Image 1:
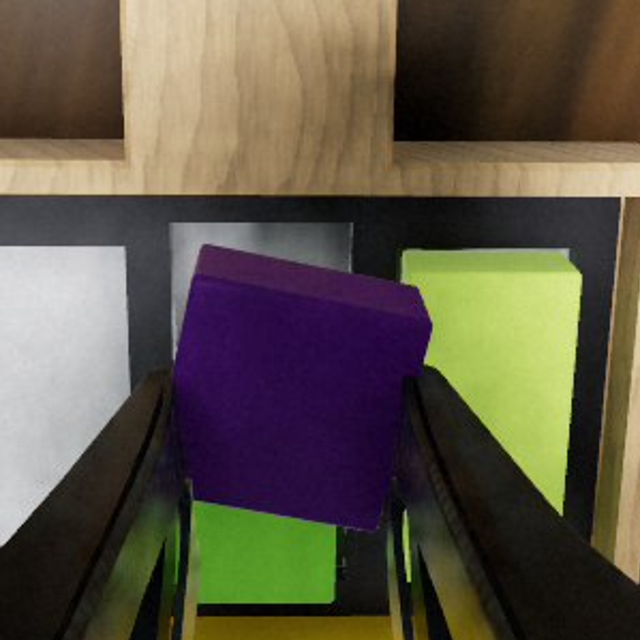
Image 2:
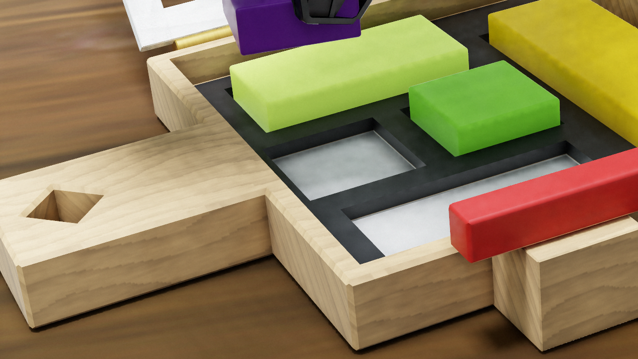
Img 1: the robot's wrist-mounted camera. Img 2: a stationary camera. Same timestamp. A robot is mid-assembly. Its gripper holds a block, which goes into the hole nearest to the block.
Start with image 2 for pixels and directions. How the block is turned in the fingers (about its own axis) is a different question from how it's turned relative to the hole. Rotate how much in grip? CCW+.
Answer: +13°
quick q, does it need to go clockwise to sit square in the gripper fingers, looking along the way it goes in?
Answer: no
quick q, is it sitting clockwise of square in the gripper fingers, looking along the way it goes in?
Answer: yes
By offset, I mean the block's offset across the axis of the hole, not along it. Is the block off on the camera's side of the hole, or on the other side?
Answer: the other side
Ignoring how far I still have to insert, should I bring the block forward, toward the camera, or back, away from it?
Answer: I should bring it forward.
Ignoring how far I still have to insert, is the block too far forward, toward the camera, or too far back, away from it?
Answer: It's too far back.
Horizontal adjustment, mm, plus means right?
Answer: 8.6 mm
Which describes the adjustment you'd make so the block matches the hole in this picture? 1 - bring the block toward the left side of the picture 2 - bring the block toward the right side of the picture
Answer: 2
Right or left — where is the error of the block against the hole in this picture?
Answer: Left
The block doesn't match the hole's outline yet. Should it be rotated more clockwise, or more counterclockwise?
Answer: It should be rotated more counterclockwise.
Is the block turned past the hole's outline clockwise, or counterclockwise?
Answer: clockwise
